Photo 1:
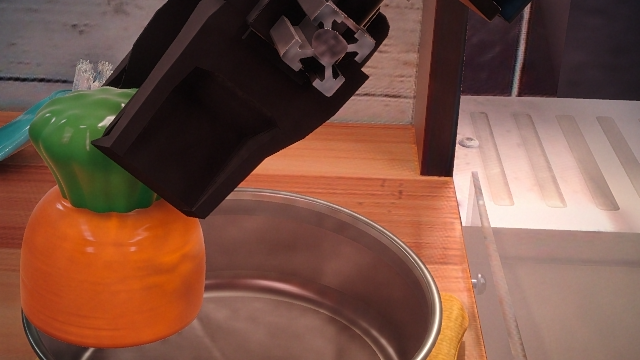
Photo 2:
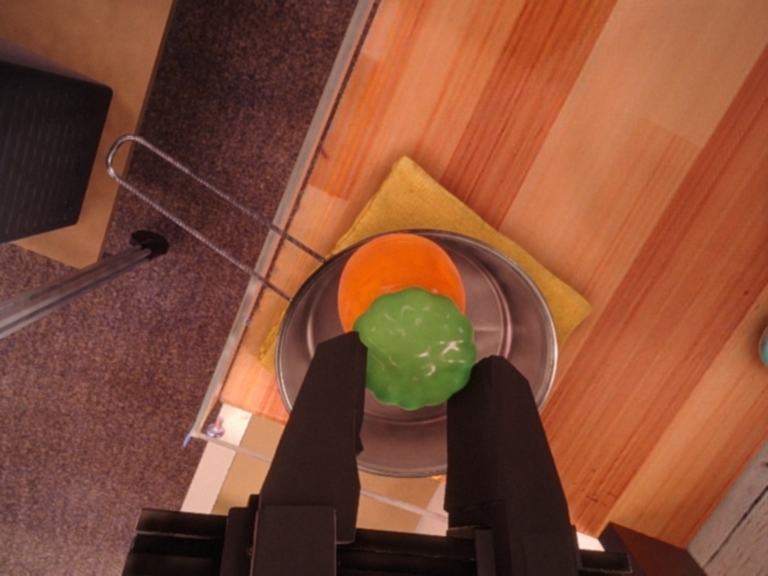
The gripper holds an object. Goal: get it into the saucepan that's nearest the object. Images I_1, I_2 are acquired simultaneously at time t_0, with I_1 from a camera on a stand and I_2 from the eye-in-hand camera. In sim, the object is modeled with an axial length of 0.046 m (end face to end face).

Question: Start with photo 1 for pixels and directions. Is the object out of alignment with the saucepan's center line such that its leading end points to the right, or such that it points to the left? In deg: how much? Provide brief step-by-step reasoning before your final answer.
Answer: Leading end at (113, 300)
30 mm back along its center line: (117, 171)
If it were straight, that would be at (103, 173)
The difference has a component of 13.4 px to the right
At about 5.14 px/mm, that's 13.4 / 5.14 = 2.6 mm
Its back end leans asin(2.6 / 30) = 5° that way, so its leading end points to the left
=> Left, 5°
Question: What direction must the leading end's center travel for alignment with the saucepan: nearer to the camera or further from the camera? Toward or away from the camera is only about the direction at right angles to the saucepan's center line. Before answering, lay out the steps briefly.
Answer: Photo 1: leading end at (113, 300), saucepan at (236, 287)
Photo 2: leading end at (399, 291), saucepan at (417, 366)
Let g be the gap along the axis, d the offset away from photo 1's camera, and s the offset to the right in photo 1
s ≈ -27.1 mm
In photo 1 it looks -2.1 mm out along the axis: 0.84 g + 0.55 d + 0.04 s = -2.1
In photo 2 it looks 0.0 mm across the axis (right is positive): 0.89 d - 0.46 s = 0.0
Solving: g = 8.0 mm, d = -14.0 mm
=> Further
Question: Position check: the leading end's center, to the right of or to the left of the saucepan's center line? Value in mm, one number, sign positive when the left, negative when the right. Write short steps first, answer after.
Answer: Leading end at (113, 300), saucepan at (236, 287)
Gap along the axis ≈ 7.9 mm
Pushed straight in, it lands at (115, 330)
Its miss has a component of 122.7 px to the left
Scale that way ≈ 4.53 px/mm
Offset = 122.7 / 4.53 = 27.1 mm
=> 27.1
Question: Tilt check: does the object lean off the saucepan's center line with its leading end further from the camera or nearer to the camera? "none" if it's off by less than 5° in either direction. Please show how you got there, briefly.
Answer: If it were straight, the object would be seen about 56° from end-on
It's seen about 58° from end-on
Its back end leans 58 - 56 = 2° further from the camera, so its leading end points nearer to the camera
=> none
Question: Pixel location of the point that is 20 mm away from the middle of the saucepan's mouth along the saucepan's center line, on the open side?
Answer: (236, 211)
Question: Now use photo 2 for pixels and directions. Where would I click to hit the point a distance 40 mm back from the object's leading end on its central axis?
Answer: (413, 356)
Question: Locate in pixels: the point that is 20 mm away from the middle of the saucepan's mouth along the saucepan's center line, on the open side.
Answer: (424, 395)
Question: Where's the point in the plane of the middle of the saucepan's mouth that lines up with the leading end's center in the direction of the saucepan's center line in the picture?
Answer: (397, 284)
